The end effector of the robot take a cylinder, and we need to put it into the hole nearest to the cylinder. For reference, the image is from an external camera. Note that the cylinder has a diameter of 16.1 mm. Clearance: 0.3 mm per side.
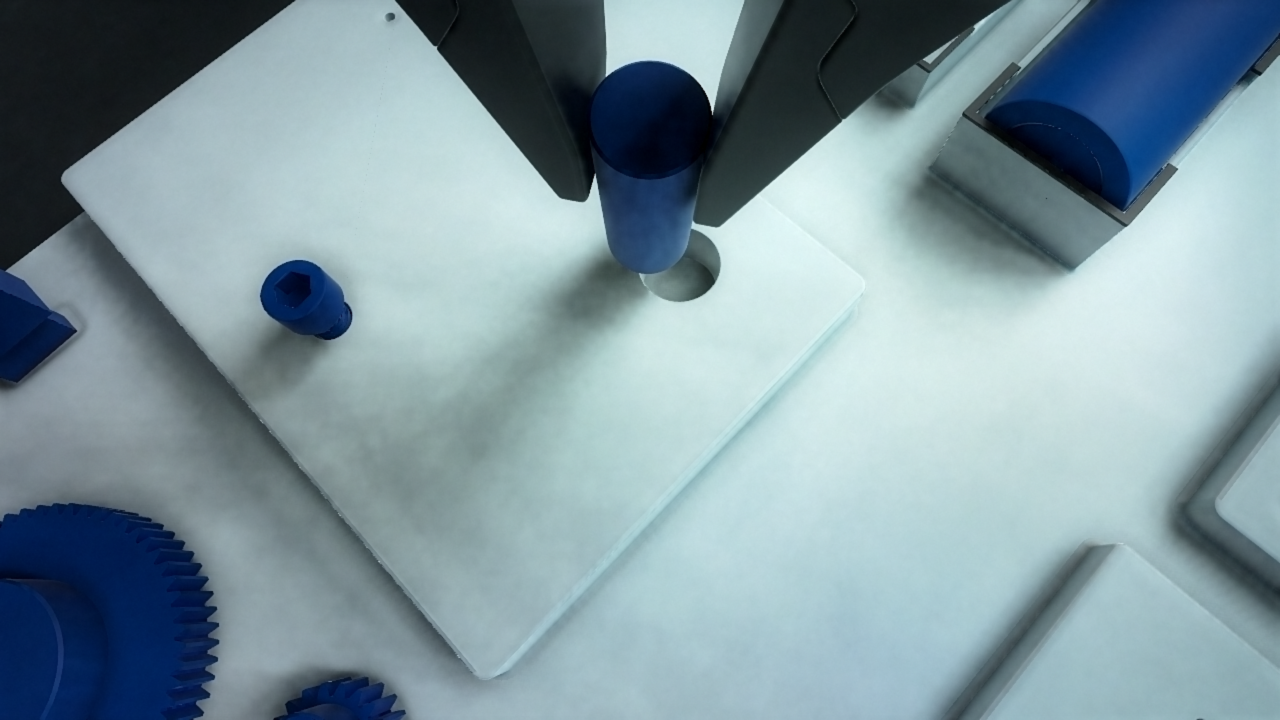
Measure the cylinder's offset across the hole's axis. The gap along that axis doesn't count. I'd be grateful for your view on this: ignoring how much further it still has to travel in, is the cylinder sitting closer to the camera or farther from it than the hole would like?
farther
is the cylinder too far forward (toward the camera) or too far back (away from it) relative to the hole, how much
too far back, 3 mm
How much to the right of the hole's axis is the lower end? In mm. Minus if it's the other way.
-6
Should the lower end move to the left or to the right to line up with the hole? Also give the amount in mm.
Right, 6 mm
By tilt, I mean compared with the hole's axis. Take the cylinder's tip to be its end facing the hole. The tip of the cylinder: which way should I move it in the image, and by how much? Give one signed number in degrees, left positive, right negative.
-2°
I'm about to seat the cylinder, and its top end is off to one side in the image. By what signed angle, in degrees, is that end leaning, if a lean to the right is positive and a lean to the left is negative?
2°
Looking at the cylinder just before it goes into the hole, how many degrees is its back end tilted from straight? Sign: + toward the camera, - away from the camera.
+11°
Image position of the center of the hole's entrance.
(679, 263)
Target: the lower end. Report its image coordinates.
(647, 234)
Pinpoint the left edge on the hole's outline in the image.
(638, 265)
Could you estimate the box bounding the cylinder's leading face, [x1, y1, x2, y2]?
[606, 195, 688, 274]
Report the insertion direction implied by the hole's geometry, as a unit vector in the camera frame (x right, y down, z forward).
[0.05, 0.32, 0.95]
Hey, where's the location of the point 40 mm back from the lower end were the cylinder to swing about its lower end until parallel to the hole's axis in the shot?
(636, 99)
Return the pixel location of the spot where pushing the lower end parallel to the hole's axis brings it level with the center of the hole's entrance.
(649, 253)
